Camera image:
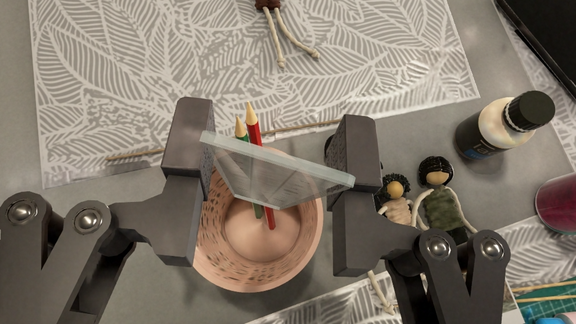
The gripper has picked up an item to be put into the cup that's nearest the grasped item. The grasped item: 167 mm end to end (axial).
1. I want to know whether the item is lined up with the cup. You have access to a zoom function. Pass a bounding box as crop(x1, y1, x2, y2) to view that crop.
crop(140, 44, 420, 324)
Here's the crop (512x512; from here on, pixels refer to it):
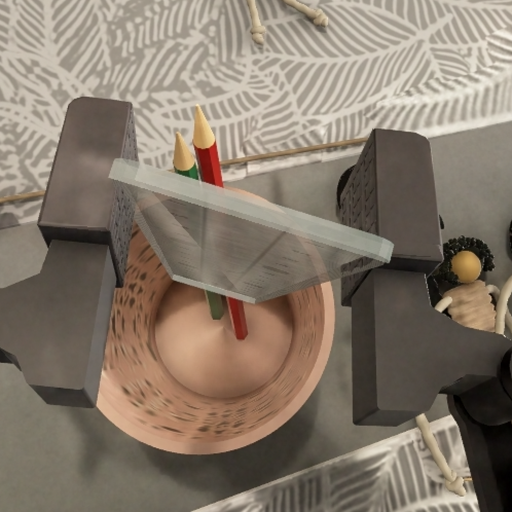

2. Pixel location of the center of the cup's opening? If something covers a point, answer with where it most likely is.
(201, 313)

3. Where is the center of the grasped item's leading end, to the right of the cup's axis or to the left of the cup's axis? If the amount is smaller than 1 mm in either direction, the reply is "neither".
right

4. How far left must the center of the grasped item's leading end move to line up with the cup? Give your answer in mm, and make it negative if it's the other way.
+4

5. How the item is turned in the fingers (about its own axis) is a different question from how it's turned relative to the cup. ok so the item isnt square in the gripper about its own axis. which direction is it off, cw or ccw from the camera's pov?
cw

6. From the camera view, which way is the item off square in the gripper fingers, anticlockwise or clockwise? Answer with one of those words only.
clockwise

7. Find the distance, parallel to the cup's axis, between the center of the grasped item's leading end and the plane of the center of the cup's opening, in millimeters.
Can't tell exactly when looking along the axis: probably 0 to 8 mm. A side view would help.

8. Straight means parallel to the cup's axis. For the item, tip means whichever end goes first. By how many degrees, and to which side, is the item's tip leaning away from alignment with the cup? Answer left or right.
6 degrees, left

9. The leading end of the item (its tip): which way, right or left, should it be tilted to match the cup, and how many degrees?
Right, 6°

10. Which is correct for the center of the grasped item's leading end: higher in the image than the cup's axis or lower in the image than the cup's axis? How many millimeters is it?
8 mm higher

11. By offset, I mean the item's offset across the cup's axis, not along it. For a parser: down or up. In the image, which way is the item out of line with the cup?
up

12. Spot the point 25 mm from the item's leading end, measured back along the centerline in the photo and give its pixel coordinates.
(215, 285)

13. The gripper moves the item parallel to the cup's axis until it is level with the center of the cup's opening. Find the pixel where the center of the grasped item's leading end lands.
(214, 290)

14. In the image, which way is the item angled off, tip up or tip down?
Tip up

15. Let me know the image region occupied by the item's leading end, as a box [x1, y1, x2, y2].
[173, 275, 253, 303]

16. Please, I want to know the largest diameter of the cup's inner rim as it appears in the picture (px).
251

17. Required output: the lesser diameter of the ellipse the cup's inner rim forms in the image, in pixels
245
